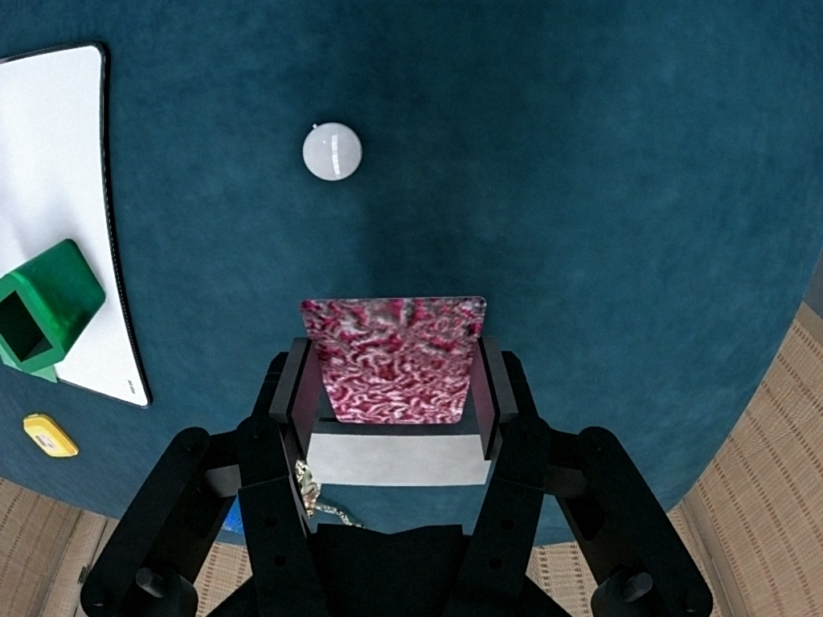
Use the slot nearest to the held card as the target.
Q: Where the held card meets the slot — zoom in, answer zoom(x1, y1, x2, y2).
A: zoom(220, 200, 540, 520)
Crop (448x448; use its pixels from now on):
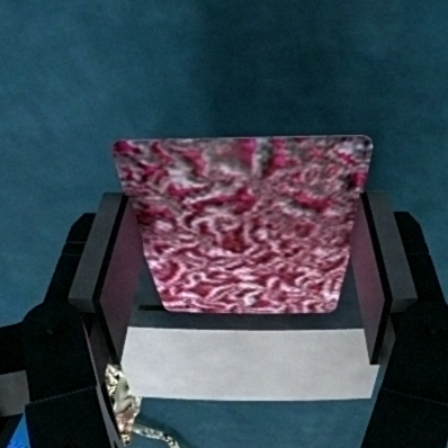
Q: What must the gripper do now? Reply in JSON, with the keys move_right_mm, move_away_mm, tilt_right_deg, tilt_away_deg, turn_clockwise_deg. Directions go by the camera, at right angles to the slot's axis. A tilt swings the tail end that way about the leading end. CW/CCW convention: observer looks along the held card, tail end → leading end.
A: {"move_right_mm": -7.5, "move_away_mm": 6.1, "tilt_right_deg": 1, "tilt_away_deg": 15, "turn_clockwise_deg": 0}
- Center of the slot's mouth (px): [227, 309]
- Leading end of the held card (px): [250, 312]
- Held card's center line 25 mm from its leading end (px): [248, 277]
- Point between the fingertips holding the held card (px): [245, 228]
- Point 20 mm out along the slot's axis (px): [224, 269]
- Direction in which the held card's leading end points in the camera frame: [0.00, 0.66, 0.75]
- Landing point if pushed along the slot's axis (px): [250, 321]
